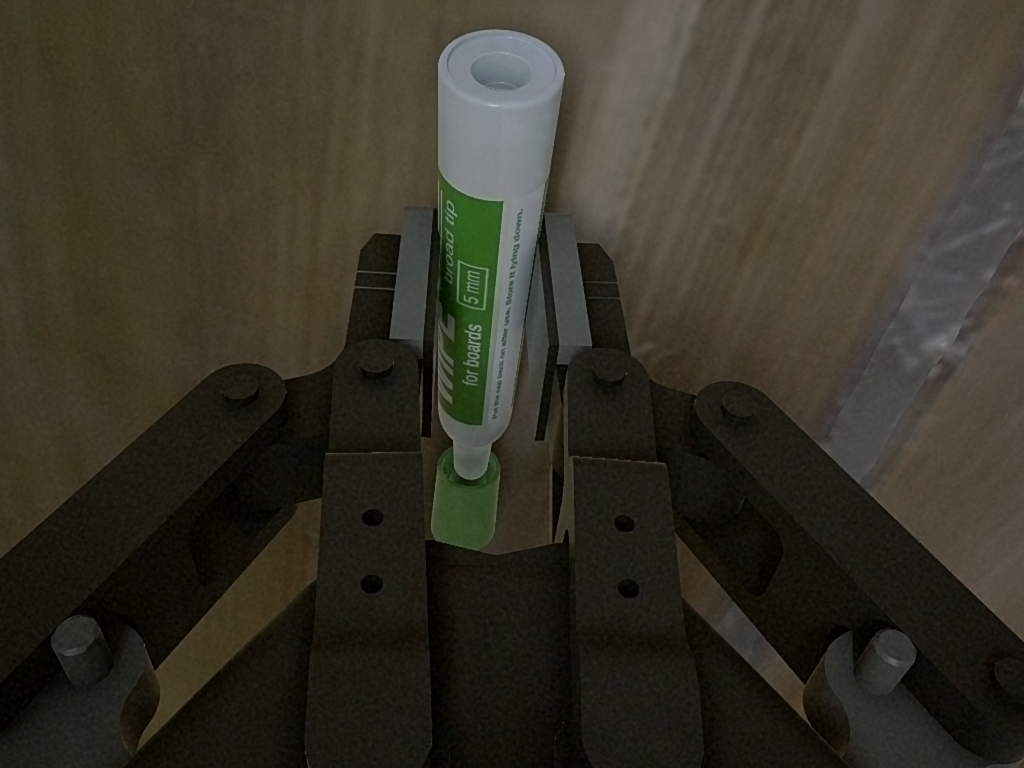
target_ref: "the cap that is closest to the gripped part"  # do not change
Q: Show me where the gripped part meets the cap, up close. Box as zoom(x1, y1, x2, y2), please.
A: zoom(370, 380, 560, 570)
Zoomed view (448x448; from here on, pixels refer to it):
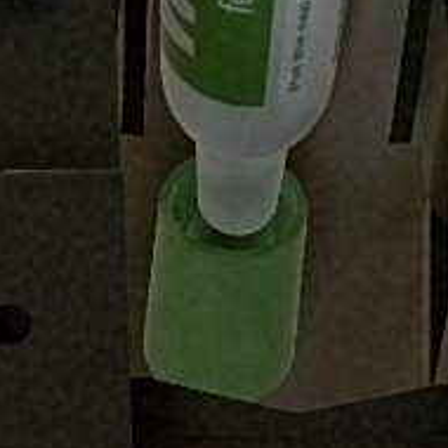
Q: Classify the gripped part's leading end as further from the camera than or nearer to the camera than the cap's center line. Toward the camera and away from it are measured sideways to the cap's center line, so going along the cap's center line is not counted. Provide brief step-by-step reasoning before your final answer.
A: Leading end at (225, 237), cap at (233, 202)
Gap along the axis ≈ 0.5 mm
Pushed straight in, it lands at (225, 240)
Its miss has a component of 38.7 px nearer to the camera
Scale that way ≈ 7.09 px/mm
Offset = 38.7 / 7.09 = 5.5 mm
So: nearer
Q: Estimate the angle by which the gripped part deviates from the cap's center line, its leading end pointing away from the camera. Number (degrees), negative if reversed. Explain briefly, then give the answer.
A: If it were straight, the gripped part would be seen about 42° from end-on
It's seen about 30° from end-on
Its tail end leans 42 - 30 = 12° nearer to the camera, so its leading end points further from the camera
So: 12
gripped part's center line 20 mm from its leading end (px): (233, 131)
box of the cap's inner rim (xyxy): [170, 156, 297, 250]
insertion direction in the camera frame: [-0.10, 0.74, 0.67]
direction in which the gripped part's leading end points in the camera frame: [-0.08, 0.59, 0.80]
